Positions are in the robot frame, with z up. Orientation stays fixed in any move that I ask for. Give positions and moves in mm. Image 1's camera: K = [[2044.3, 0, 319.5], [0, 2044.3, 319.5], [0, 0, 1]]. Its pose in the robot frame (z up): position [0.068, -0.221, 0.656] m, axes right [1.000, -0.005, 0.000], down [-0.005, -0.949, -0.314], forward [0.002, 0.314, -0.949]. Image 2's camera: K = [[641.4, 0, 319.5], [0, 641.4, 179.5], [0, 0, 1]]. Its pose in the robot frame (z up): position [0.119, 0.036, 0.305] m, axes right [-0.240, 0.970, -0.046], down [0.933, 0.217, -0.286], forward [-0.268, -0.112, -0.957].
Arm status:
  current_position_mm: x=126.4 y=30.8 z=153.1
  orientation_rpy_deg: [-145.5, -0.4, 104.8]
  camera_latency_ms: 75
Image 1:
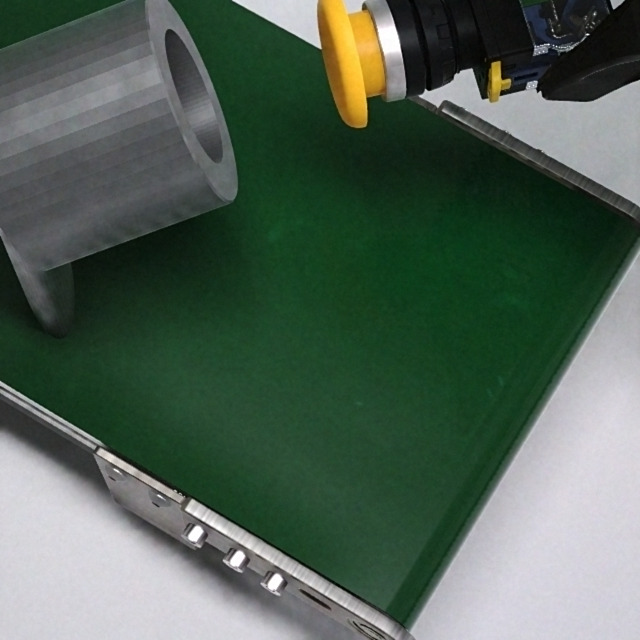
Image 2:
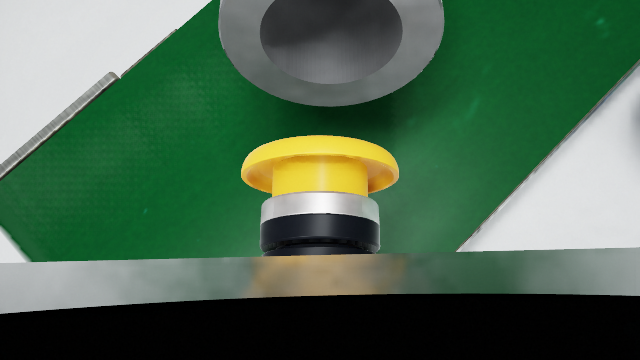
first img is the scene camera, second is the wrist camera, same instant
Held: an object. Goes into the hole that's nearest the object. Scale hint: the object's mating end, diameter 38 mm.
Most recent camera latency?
75 ms
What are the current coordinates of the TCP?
x=126.4 y=30.8 z=153.1
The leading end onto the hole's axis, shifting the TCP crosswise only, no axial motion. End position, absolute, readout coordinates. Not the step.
x=124.7 y=33.8 z=155.9
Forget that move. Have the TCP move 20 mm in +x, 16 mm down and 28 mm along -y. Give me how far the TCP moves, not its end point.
x=20.0 y=-28.0 z=-16.0
